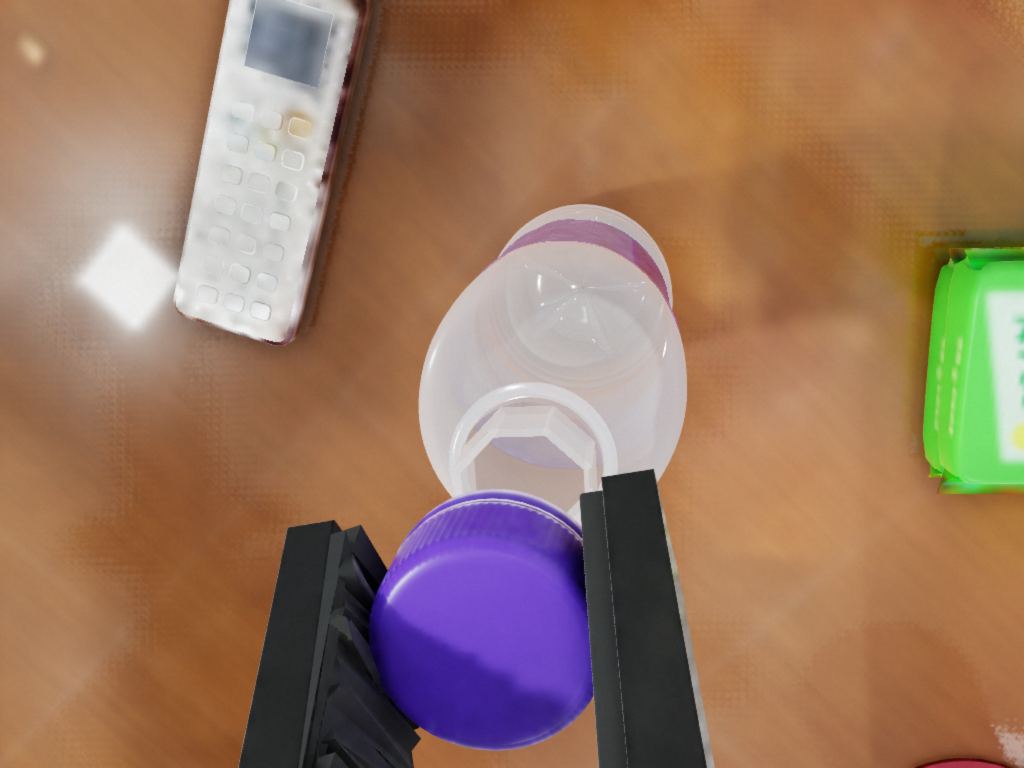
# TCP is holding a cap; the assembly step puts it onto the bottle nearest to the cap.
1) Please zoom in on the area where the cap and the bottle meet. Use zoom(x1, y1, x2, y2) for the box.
zoom(310, 290, 740, 720)
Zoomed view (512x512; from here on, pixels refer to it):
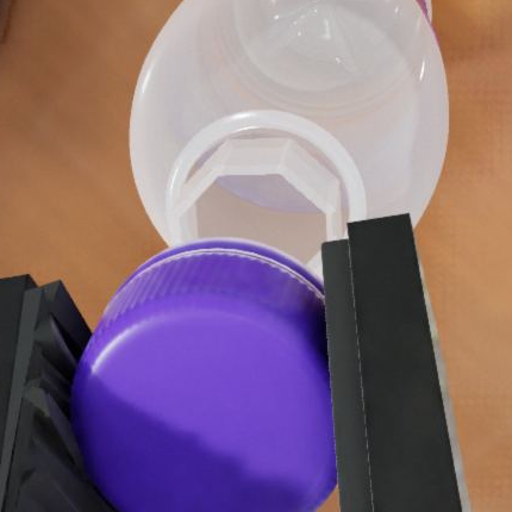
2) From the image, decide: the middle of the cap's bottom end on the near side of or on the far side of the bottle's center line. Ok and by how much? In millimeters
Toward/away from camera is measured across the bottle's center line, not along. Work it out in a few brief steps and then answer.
Leading end at x=227, y=355, bottle at x=253, y=245
Gap along the axis ≈ 27.6 mm
Pushed straight on, it lands at x=252, y=264
Its miss has a component of 18.9 px to the far side
Scale that way ≈ 6.68 px/mm
Offset = 18.9 / 6.68 = 2.8 mm
Answer: far side, 2.8 mm
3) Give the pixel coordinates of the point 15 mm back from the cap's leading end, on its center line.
x=209, y=423
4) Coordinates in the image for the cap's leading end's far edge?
x=197, y=462
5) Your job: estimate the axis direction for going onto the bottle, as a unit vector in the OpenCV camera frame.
[0.12, -0.25, 0.96]
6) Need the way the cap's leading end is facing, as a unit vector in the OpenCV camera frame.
[0.12, -0.27, 0.96]
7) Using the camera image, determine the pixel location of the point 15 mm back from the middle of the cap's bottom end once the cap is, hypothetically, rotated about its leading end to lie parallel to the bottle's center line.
x=209, y=421
